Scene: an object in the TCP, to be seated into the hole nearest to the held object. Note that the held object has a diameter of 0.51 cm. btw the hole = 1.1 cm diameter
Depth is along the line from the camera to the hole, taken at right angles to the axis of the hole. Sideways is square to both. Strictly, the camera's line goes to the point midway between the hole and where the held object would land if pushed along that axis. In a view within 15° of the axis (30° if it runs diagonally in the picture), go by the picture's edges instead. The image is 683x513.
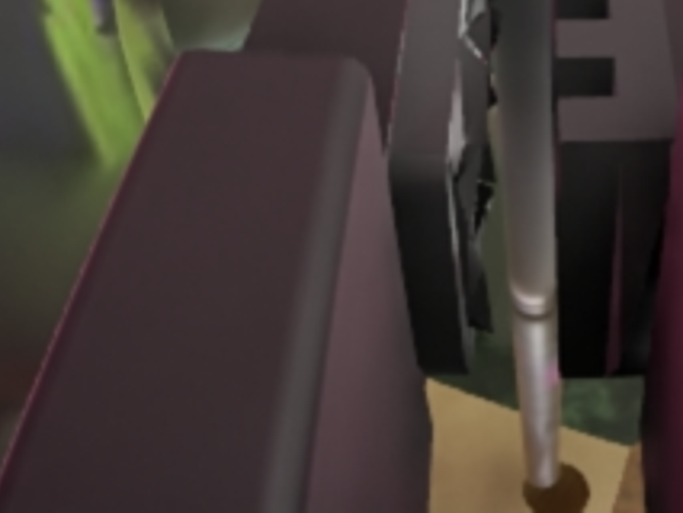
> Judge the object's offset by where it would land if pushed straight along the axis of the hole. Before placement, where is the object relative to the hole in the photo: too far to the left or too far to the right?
It's too far to the left.
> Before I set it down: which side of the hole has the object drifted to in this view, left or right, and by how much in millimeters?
Left, 3.3 millimeters
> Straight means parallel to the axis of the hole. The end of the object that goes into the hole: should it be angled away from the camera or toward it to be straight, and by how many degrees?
Toward the camera, 12.2°
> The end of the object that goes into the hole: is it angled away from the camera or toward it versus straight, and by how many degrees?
Away from the camera, 12.2°
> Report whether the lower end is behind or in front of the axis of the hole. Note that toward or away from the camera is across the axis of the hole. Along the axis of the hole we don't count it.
in front
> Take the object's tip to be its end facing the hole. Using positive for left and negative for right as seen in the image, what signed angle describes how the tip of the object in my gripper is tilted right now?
-6.1°
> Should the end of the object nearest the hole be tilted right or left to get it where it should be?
left
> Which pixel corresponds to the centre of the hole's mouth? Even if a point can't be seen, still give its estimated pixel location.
[556, 490]
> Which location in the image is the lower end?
[542, 474]
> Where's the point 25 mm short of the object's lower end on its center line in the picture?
[541, 437]
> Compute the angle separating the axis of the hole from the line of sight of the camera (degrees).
22.3°
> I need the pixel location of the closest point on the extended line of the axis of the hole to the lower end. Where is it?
[566, 475]
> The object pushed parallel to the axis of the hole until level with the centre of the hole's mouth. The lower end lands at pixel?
[533, 490]
